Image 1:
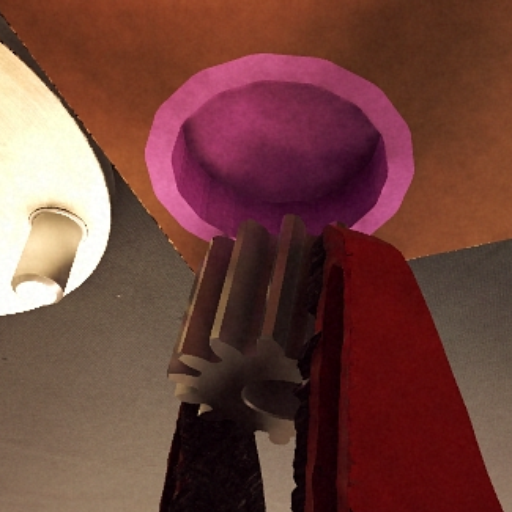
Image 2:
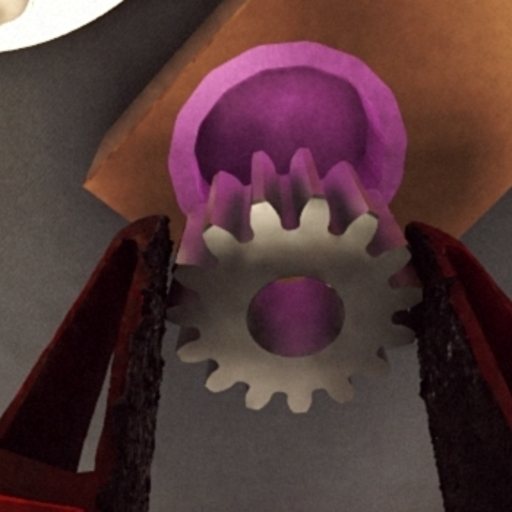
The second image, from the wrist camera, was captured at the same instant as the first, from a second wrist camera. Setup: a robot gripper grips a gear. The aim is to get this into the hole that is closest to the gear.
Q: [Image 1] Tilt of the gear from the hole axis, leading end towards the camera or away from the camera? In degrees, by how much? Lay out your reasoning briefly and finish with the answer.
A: Leading end at (304, 285)
20 mm back along its center line: (290, 374)
If it were straight, that would be at (304, 373)
The difference has a component of 2.2 px away from the camera
At about 2.79 px/mm, that's 2.2 / 2.79 = 0.8 mm
Its back end leans asin(0.8 / 20) = 2° that way, so its leading end points towards the camera
Final answer: towards, 2°
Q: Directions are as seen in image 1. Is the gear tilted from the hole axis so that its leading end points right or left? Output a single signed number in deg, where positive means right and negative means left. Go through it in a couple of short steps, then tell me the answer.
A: Leading end at (304, 285)
20 mm back along its center line: (290, 374)
If it were straight, that would be at (304, 373)
The difference has a component of 14.5 px left
At about 5.58 px/mm, that's 14.5 / 5.58 = 2.6 mm
Its back end leans asin(2.6 / 20) = 7° that way, so its leading end points right
Final answer: 7
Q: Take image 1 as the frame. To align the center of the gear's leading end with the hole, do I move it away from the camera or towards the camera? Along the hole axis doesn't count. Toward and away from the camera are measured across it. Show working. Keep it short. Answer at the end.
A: Image 1: leading end at (304, 285), hole at (279, 174)
Image 2: leading end at (288, 248), hole at (291, 162)
Let g be the gap along the axis, d the offset away from image 1's camera, and s the offset to the right in image 1
s ≈ 5.5 mm
In image 1 it looks 21.6 mm out along the axis: 0.66 g + 0.75 d - 0.02 s = 21.6
In image 2 it looks -6.9 mm across the axis (right is positive): -1.0 d + 0.1 s = -6.9
Solving: g = 24.4 mm, d = 7.4 mm
Final answer: towards
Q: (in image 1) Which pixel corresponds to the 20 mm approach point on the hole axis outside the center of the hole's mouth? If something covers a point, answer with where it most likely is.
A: (277, 243)
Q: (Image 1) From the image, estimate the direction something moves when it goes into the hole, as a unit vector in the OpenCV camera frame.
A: [0.02, -0.78, 0.62]
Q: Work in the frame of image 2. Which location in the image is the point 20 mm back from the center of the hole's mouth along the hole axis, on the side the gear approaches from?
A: (306, 201)
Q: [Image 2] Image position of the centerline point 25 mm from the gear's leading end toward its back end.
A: (295, 317)
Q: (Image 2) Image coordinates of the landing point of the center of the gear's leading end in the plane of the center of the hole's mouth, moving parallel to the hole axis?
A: (273, 194)
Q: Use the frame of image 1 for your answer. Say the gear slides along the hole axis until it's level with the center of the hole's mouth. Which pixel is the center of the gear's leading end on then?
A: (304, 200)
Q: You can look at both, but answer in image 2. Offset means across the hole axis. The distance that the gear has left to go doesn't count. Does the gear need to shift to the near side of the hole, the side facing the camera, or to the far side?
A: near
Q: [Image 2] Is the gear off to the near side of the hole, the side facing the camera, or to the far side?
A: far
